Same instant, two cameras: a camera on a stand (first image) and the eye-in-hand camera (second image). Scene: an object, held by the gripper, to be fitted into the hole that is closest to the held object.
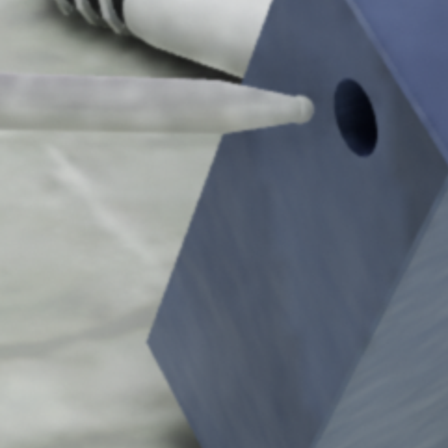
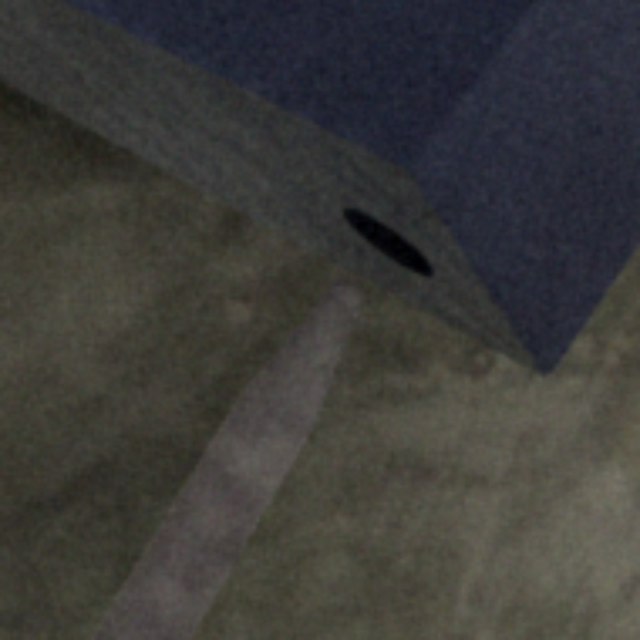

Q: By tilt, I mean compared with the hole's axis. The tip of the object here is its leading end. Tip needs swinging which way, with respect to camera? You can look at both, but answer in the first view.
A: Toward the camera.
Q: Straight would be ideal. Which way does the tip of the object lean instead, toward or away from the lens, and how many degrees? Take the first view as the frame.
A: Away from the lens, 6°
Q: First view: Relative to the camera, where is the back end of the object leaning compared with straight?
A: Toward the camera
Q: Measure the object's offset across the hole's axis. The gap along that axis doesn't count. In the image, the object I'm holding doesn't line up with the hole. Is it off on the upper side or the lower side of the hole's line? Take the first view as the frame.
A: upper
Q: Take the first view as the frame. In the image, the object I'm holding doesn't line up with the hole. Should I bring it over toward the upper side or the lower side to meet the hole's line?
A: lower
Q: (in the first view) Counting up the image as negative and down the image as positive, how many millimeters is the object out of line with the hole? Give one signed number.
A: -1.8 mm
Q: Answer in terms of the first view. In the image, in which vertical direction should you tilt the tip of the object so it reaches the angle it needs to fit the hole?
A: Up
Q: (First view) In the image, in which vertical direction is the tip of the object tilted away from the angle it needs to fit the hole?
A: Down
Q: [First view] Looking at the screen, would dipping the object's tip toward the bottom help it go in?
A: No
